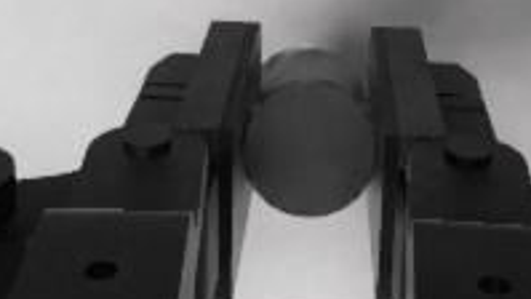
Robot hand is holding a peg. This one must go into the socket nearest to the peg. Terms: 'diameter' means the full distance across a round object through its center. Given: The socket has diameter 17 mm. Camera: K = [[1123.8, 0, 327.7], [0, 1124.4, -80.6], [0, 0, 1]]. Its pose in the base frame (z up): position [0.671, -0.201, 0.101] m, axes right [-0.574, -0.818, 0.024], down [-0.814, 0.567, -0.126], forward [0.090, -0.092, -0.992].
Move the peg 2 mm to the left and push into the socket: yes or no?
No. Tilt the peg's tail end 4.8° toward the top of the picture, pivoting on its leading end. Then make that move, and push it straight in.
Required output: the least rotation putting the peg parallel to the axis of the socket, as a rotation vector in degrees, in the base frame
[4, 3, 0]
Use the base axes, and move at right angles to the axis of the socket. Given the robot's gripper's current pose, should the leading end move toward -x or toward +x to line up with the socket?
+x
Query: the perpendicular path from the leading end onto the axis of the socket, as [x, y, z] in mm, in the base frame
[1.0, 1.7, 0.0]
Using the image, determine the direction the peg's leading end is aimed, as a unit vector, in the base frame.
[0.06, -0.07, -1.00]
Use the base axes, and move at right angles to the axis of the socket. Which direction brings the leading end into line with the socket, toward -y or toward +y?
+y
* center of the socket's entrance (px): (301, 99)
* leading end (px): (313, 99)
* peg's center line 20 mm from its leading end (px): (312, 115)
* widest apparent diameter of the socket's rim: 108 px
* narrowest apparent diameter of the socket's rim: 105 px
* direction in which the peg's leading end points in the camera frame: [0.00, 0.04, 1.00]
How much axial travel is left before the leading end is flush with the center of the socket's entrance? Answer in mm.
Unclear when looking along the axis: probably 0 to 15 mm. A side view would settle it.
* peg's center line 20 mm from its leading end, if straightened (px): (315, 103)
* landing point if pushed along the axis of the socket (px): (313, 98)
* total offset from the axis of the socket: 2 mm
